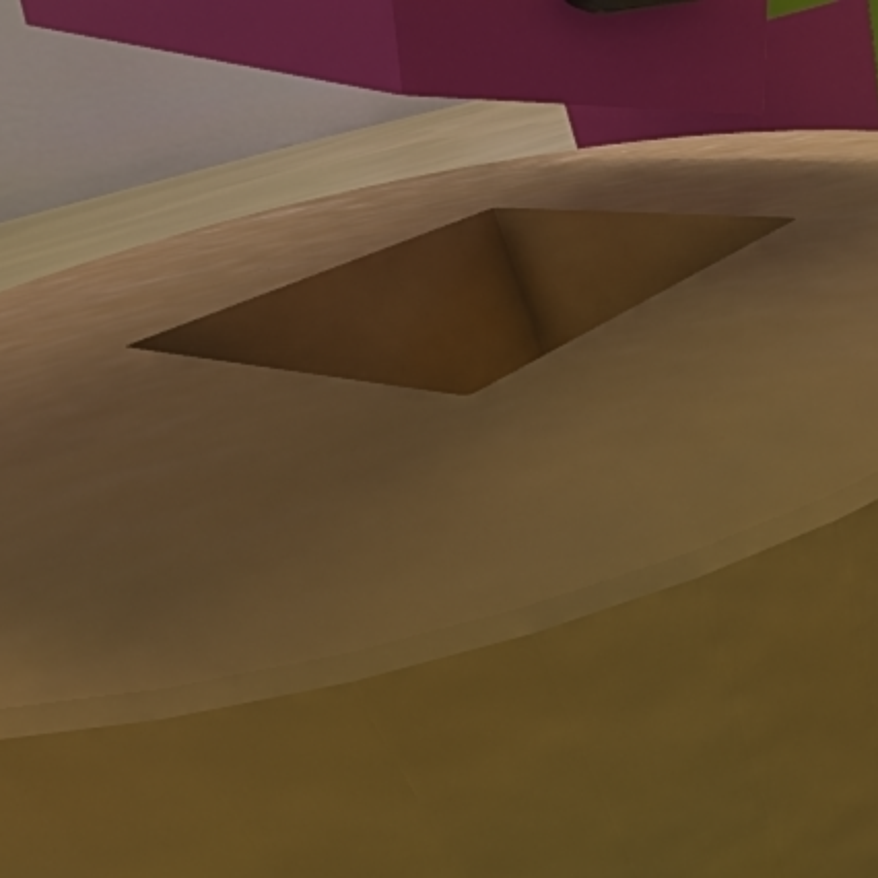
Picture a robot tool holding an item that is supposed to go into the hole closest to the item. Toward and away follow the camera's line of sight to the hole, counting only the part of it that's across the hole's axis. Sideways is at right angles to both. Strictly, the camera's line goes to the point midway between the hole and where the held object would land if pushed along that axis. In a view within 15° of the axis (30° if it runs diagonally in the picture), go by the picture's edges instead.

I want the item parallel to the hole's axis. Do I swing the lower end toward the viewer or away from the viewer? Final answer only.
Away
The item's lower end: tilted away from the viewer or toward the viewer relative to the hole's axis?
Toward
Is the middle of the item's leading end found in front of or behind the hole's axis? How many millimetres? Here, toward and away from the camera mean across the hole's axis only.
Behind, 5.1 mm
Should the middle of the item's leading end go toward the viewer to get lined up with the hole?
Yes
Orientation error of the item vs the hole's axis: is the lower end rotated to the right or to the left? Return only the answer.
Left
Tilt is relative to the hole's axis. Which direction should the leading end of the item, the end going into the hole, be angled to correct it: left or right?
right
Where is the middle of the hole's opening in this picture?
[484, 277]
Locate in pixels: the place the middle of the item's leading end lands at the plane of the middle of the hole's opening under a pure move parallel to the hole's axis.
[501, 256]
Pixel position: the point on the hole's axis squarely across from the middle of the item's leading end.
[414, 86]
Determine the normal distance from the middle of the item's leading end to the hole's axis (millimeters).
5.4 mm
